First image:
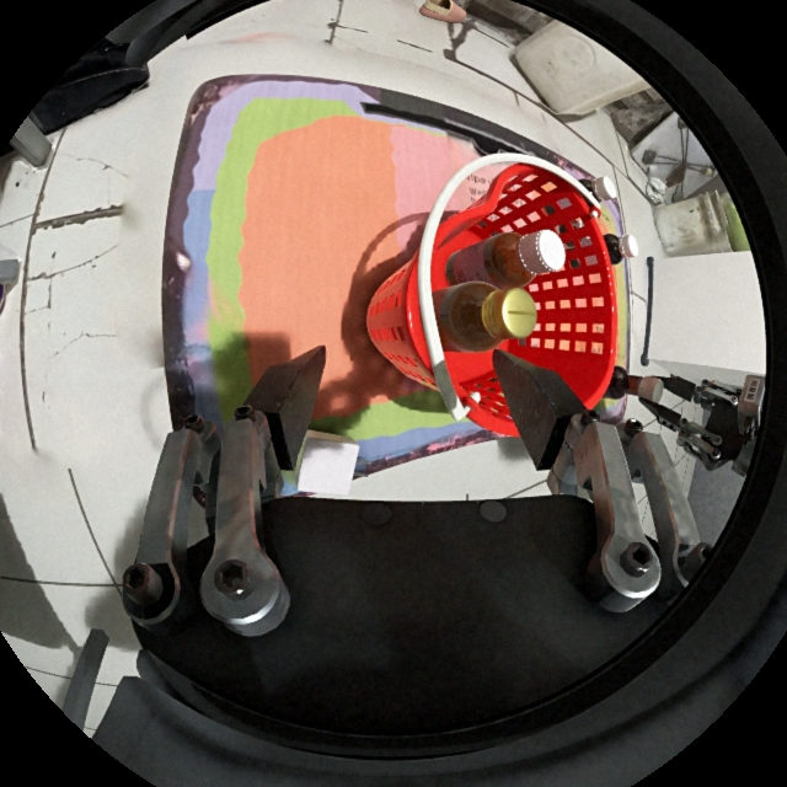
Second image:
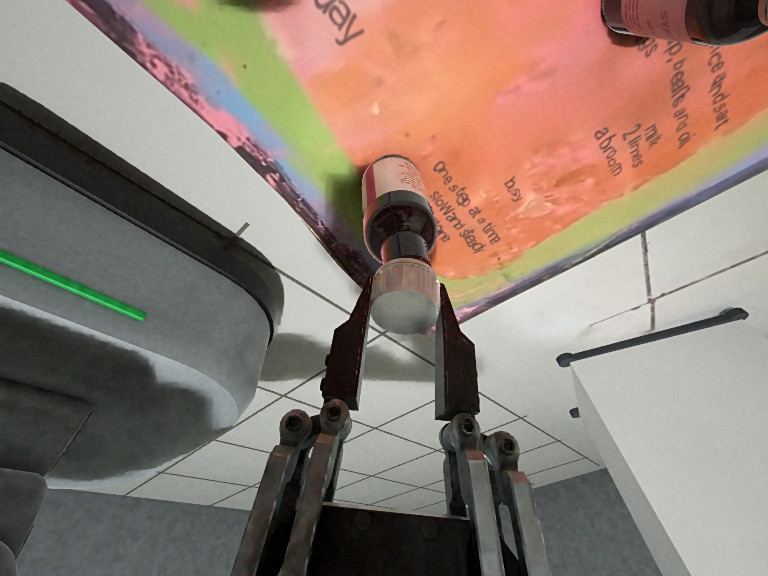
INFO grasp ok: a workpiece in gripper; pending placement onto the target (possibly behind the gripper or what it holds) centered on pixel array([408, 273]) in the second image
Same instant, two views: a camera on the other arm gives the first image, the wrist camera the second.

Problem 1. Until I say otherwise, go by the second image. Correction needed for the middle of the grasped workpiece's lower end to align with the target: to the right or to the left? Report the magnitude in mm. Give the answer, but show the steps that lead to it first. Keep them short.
Leading end at [405, 282], target at [408, 273]
Gap along the axis ≈ 5.9 mm
Pushed straight on, it lands at [404, 274]
Its miss has a component of 3.8 px to the left
Scale that way ≈ 1.97 px/mm
Offset = 3.8 / 1.97 = 1.9 mm
Answer: 1.9 mm right
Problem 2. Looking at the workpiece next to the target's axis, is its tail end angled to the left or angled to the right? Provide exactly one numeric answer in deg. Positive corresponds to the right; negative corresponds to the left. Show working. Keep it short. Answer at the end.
Leading end at [405, 282]
20 mm back along its center line: [404, 312]
If it were straight, that would be at [411, 312]
The difference has a component of 7.1 px to the left
At about 2.24 px/mm, that's 7.1 / 2.24 = 3.2 mm
Its tail end leans asin(3.2 / 20) = 9° that way, so its leading end points to the right
Answer: -9
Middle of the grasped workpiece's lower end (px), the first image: [644, 388]
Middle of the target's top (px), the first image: [640, 386]
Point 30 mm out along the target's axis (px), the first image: [661, 389]
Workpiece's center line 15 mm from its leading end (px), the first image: [654, 391]
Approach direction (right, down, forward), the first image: [-0.38, -0.14, 0.91]
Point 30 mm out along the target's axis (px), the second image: [416, 318]
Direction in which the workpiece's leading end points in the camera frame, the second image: [0.09, -0.71, 0.70]
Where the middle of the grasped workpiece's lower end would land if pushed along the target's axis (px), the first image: [640, 387]
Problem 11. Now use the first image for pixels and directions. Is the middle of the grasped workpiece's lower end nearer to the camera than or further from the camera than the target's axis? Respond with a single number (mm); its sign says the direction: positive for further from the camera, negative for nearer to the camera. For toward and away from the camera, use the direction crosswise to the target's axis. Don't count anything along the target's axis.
-0.9
